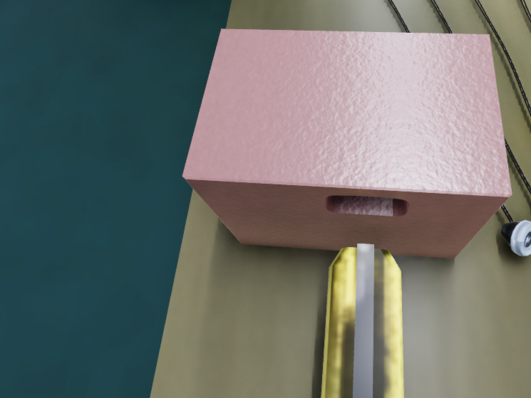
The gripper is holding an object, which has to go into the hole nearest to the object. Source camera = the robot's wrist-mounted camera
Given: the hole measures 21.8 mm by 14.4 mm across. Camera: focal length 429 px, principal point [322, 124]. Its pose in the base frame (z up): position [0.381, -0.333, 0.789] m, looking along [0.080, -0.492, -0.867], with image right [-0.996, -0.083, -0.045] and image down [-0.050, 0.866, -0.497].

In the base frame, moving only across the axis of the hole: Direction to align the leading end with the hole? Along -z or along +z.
+z
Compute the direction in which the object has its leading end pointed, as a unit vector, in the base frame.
[0.01, -1.00, -0.02]
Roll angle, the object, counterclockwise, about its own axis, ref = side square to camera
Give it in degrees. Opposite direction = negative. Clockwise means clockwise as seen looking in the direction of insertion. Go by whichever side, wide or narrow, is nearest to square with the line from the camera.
-2
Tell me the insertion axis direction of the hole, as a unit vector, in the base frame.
[0.00, -1.00, 0.00]
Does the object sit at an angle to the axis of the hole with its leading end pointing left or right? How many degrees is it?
Left, 1°
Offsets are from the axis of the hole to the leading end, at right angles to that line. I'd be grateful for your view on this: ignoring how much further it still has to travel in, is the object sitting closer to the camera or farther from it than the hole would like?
farther
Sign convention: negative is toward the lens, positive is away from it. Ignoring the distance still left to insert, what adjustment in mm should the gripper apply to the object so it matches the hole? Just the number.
-10.2
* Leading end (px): [365, 249]
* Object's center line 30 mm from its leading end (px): [362, 376]
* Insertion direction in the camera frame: [0.08, -0.87, 0.49]
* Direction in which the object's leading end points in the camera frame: [0.07, -0.86, 0.51]
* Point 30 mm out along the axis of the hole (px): [361, 331]
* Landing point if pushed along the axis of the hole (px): [366, 217]
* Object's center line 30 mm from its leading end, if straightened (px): [360, 376]
